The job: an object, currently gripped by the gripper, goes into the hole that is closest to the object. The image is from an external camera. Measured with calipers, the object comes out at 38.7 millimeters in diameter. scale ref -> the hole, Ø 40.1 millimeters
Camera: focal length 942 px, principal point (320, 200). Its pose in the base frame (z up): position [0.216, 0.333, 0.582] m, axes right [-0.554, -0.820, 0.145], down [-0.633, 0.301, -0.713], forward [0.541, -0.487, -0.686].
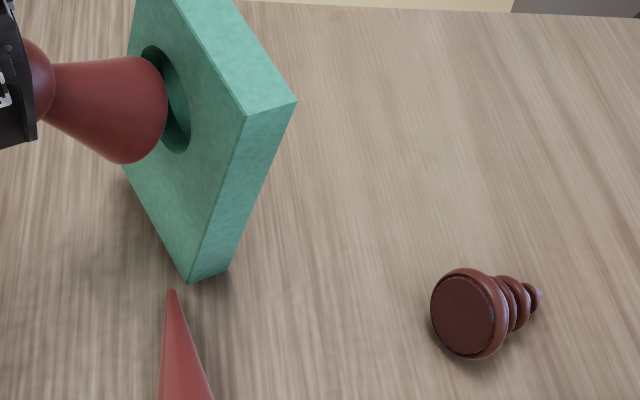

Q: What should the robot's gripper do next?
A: Swing the object's back end 19° down in the image and 26° farther from the camera, pivoting on its leading end. Shift the object 1 mm up in the image and 2 mm closer to the camera. Then slide it straight in.
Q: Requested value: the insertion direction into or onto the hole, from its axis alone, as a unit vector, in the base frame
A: [0.00, -1.00, 0.00]
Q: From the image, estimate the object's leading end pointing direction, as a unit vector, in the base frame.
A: [0.09, -0.85, -0.52]
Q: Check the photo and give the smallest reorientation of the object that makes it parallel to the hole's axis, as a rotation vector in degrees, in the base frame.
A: [-32, 0, -6]
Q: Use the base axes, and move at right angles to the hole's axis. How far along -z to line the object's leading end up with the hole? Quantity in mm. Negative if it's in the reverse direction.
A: -2
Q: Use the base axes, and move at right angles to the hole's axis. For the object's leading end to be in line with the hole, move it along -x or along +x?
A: -x
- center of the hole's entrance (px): (164, 100)
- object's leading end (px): (131, 111)
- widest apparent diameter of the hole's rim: 113 px
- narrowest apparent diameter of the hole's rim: 42 px
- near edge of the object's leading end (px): (170, 109)
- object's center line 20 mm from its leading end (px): (87, 103)
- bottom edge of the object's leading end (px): (134, 164)
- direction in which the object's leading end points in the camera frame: [0.57, 0.06, 0.82]
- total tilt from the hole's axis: 32°
